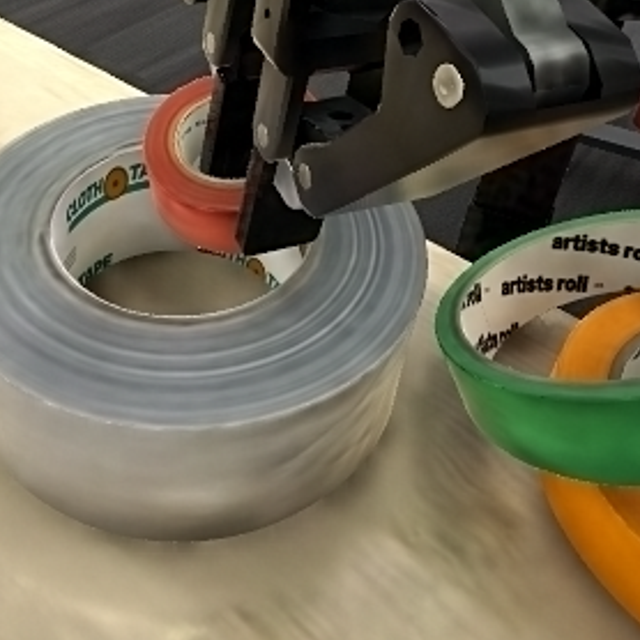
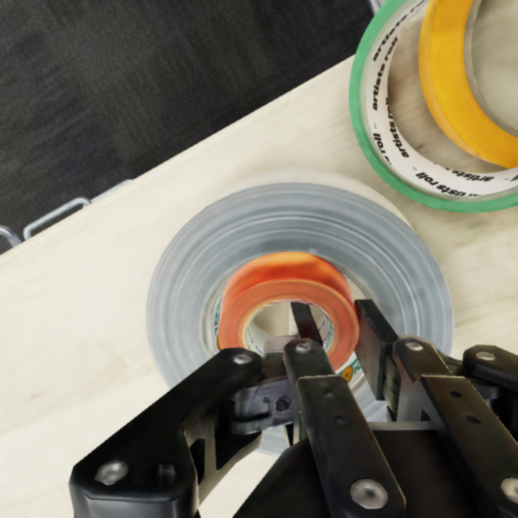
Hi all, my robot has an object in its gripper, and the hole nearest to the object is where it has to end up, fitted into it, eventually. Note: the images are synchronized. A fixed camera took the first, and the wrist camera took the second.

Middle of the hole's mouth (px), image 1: (181, 219)
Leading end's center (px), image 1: (241, 178)
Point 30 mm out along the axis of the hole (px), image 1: (181, 136)
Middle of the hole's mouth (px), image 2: (291, 336)
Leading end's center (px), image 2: (286, 306)
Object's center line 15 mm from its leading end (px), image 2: (289, 330)
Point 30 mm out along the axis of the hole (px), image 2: (285, 375)
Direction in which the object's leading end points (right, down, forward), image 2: [-0.01, -0.51, 0.86]
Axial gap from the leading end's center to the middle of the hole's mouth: 9 mm
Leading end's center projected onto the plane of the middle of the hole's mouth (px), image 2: (288, 297)
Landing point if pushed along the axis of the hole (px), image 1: (240, 201)

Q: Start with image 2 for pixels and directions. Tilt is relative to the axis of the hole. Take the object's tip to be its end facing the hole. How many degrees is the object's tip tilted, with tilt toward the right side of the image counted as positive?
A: -9.5°

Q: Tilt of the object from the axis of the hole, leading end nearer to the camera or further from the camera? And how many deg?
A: Nearer, 10.1 degrees

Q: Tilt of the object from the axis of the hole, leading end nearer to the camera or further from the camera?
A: Nearer

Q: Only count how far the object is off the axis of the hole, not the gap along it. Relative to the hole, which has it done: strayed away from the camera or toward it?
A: toward

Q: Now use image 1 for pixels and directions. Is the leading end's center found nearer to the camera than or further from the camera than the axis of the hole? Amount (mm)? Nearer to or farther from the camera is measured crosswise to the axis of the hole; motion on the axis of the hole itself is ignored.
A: Further, 9 mm

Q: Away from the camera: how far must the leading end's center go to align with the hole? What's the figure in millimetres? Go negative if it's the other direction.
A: -9
